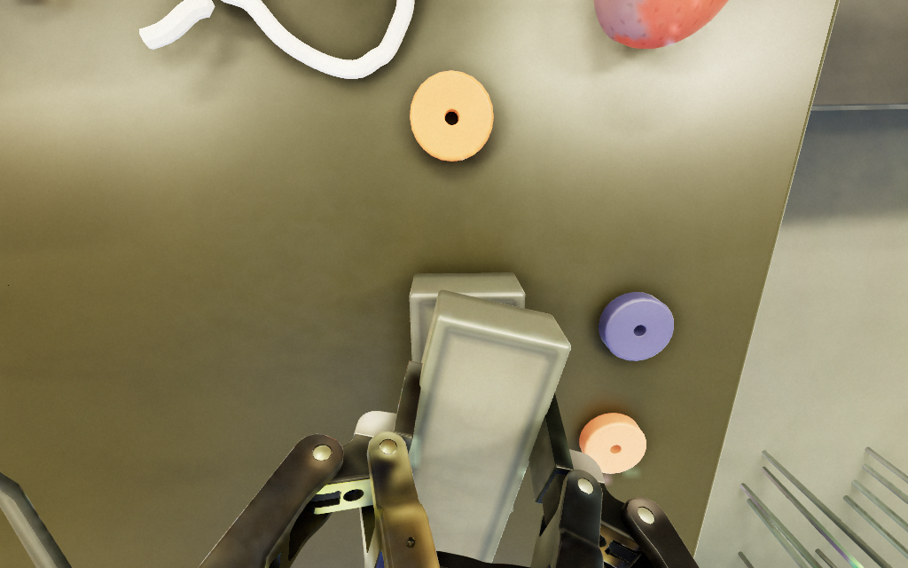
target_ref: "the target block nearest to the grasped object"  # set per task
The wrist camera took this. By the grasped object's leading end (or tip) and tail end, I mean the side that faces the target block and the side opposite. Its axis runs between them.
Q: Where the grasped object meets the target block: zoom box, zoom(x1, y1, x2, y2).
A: zoom(310, 168, 710, 568)
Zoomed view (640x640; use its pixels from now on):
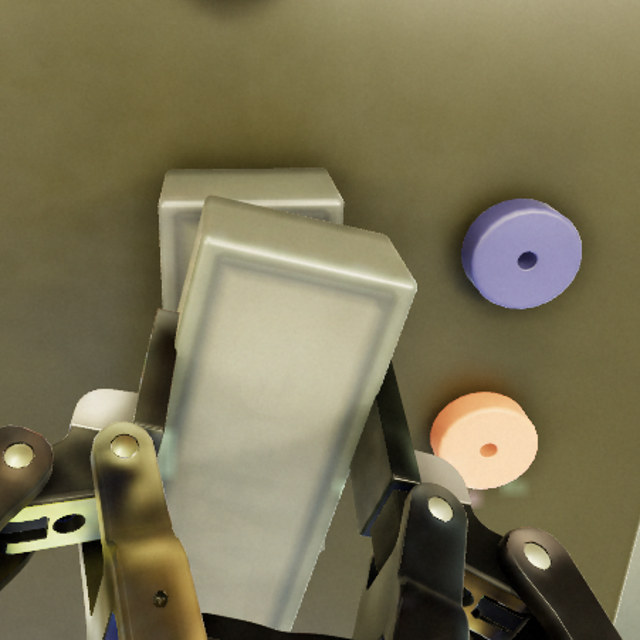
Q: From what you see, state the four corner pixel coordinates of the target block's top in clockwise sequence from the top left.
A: [156, 201], [345, 198], [325, 554], [172, 558]
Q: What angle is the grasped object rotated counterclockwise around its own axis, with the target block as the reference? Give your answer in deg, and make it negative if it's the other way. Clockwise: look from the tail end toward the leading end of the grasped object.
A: -14
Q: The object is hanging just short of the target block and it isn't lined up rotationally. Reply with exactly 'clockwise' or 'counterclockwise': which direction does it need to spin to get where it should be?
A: counterclockwise
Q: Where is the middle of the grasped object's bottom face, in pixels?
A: [241, 406]
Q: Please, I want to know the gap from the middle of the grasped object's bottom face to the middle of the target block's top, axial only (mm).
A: 3.4 mm
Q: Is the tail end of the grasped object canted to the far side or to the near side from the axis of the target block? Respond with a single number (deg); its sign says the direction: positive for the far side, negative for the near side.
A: -1
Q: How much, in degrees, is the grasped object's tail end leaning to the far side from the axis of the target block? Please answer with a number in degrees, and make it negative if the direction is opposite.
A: -1
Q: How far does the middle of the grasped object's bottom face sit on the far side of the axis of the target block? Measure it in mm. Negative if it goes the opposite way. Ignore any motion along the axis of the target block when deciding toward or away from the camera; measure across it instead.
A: 0.6
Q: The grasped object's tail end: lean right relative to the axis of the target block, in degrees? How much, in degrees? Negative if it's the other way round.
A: -1
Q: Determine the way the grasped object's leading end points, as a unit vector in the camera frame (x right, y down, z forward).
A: [0.00, -0.31, 0.95]
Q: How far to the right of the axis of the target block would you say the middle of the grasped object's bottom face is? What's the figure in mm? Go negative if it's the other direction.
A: -2.9
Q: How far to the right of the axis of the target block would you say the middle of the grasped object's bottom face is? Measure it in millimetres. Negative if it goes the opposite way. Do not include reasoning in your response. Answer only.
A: -2.9
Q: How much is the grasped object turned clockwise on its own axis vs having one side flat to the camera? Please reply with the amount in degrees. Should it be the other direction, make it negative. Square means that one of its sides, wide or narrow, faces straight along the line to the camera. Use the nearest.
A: 16
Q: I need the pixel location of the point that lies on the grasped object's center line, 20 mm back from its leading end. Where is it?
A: [243, 454]
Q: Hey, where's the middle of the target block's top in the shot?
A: [250, 397]
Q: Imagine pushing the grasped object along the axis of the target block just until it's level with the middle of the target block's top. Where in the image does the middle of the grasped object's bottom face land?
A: [241, 399]
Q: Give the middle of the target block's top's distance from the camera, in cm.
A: 20.4 cm
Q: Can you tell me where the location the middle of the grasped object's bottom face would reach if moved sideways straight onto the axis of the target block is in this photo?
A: [251, 404]
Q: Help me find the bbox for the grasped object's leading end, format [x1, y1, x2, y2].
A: [118, 191, 388, 579]
